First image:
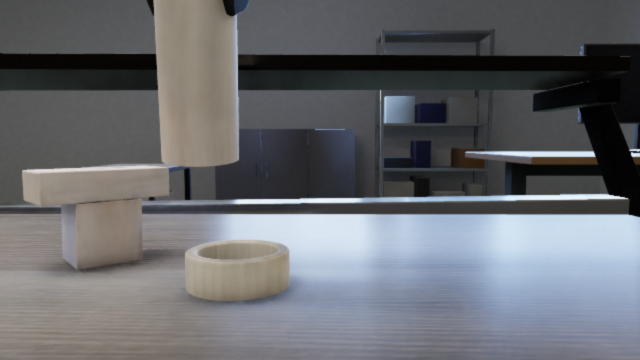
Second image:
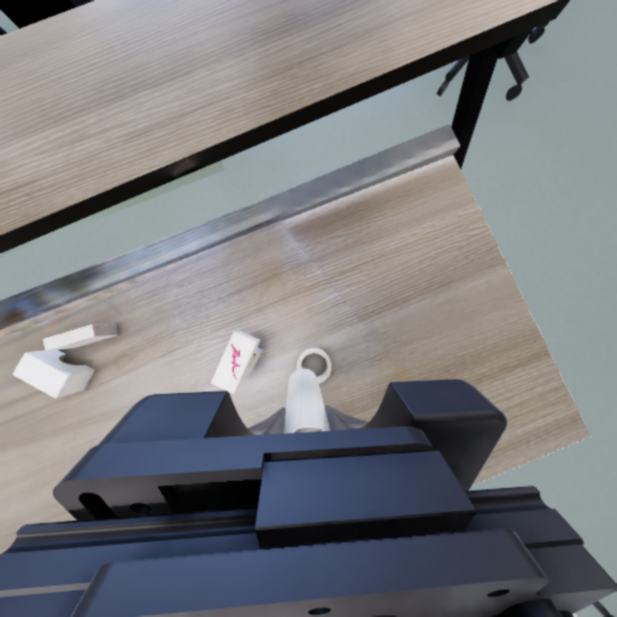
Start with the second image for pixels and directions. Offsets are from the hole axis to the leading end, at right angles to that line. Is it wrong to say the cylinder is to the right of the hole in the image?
Yes

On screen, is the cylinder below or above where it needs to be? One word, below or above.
below

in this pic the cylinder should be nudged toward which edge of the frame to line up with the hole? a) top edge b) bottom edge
a

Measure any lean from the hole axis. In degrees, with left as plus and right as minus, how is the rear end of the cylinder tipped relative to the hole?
-4°

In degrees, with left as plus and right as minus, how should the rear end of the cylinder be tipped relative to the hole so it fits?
+4°

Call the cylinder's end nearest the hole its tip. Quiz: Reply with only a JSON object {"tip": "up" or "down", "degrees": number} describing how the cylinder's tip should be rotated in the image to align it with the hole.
{"tip": "down", "degrees": 7}
